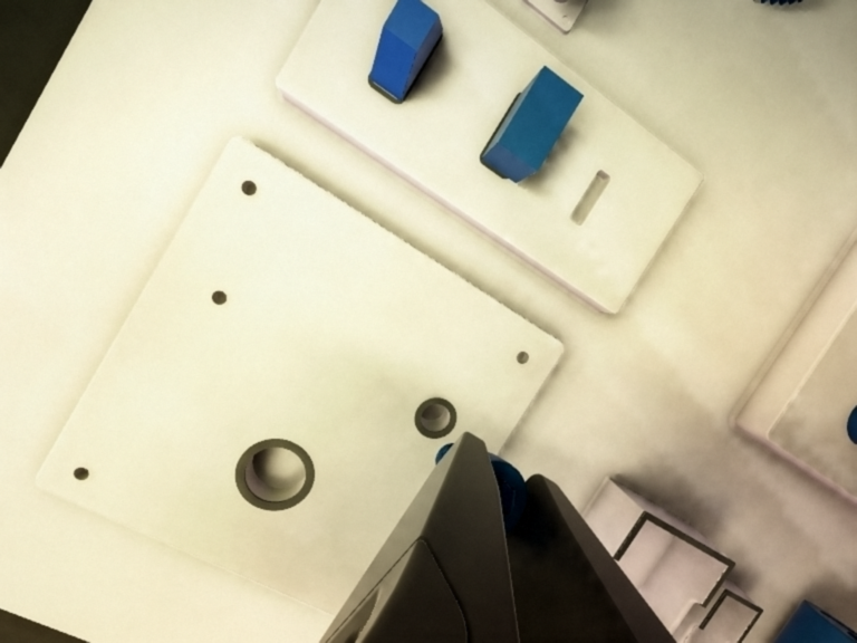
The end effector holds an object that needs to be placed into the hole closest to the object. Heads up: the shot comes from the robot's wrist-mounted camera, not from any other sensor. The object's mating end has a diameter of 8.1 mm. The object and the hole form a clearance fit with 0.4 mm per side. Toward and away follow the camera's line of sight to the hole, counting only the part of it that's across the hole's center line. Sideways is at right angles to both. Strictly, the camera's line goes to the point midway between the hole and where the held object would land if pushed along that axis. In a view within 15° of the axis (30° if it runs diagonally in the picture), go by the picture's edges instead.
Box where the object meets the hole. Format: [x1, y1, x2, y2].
[370, 390, 510, 530]
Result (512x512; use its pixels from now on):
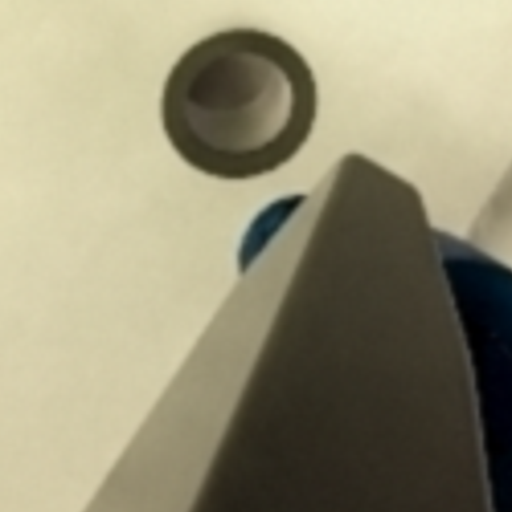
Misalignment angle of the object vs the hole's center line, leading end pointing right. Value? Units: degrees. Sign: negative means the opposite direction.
-9.1
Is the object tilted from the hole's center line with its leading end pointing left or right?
left
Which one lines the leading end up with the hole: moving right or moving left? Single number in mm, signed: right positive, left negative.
0
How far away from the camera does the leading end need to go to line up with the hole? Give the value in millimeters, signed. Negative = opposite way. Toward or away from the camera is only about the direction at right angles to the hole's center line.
0
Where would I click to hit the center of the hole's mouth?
(239, 104)
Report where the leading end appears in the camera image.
(296, 256)
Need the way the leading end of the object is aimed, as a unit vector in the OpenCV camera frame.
[-0.20, 0.10, 0.97]
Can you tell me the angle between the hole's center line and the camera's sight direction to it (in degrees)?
22.7°
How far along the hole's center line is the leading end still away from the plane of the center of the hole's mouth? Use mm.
26 mm
